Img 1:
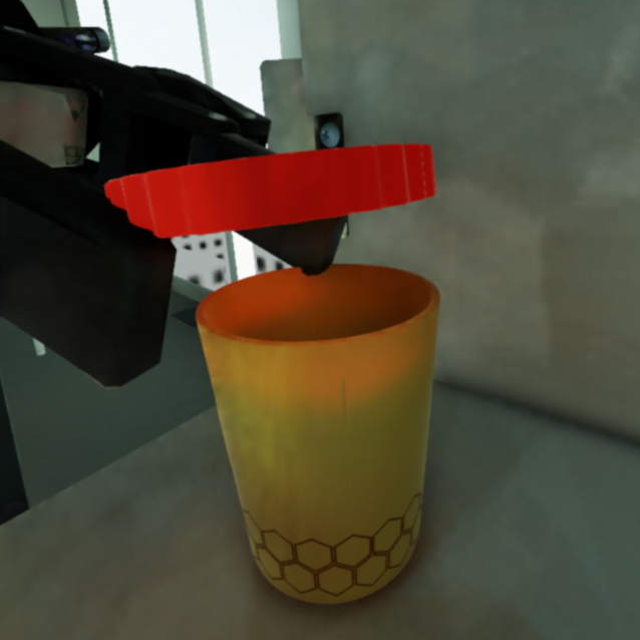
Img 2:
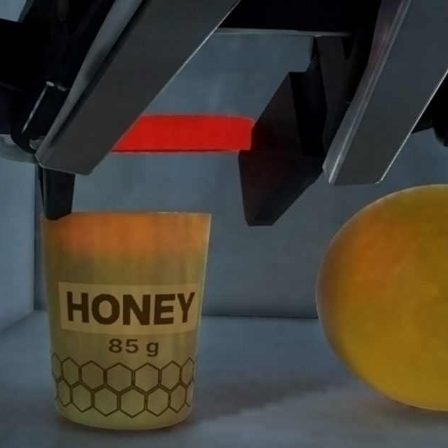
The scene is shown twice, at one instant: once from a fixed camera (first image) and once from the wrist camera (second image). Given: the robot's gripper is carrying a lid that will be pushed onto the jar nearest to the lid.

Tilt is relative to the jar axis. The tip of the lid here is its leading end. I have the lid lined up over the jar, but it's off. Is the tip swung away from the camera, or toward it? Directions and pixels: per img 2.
Away from the camera.
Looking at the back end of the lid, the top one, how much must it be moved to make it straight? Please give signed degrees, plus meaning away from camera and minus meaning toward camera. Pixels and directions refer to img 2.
+5.3°
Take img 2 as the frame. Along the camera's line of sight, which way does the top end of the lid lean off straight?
Toward the camera
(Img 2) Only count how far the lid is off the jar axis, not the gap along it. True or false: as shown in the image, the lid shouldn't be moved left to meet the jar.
False
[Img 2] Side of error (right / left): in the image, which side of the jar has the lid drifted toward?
Right
